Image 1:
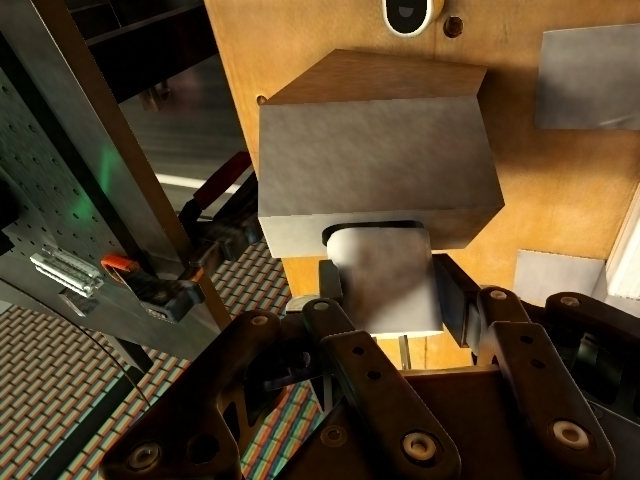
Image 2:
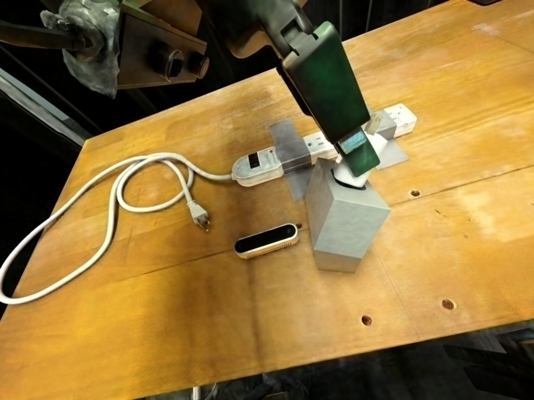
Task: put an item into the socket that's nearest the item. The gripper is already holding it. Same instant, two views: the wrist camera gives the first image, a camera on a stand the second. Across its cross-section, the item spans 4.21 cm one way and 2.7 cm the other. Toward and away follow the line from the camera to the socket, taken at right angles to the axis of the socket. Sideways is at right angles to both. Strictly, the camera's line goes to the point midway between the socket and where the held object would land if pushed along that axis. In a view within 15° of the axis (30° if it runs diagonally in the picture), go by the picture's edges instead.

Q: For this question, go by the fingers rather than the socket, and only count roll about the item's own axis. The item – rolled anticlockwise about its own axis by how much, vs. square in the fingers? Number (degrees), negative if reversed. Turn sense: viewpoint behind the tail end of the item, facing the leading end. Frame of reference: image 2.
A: -10
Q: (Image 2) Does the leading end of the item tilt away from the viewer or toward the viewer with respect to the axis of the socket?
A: toward
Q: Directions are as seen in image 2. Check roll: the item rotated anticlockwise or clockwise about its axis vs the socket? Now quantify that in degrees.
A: 10° clockwise
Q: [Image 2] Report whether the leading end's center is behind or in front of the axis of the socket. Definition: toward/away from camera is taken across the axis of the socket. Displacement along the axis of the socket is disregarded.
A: behind
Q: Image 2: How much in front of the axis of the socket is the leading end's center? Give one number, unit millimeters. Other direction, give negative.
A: -1.9
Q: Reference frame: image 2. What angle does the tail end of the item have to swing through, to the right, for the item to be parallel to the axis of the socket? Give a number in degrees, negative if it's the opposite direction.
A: -3
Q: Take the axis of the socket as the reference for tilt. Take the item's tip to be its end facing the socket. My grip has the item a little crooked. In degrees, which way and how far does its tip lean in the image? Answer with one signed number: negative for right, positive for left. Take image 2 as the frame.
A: 3°
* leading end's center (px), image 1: (376, 238)
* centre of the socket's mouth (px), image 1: (371, 235)
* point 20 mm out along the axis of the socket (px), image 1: (376, 279)
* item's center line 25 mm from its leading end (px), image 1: (383, 295)
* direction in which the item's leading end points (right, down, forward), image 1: [-0.06, -0.95, 0.32]
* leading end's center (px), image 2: (347, 176)
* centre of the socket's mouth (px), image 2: (347, 178)
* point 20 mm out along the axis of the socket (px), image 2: (355, 158)
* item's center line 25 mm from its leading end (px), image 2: (359, 151)
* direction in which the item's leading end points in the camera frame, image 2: [-0.24, 0.83, 0.51]
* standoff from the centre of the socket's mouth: 1.5 mm
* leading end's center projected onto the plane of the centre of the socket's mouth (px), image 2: (346, 177)
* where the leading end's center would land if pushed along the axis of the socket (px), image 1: (376, 235)
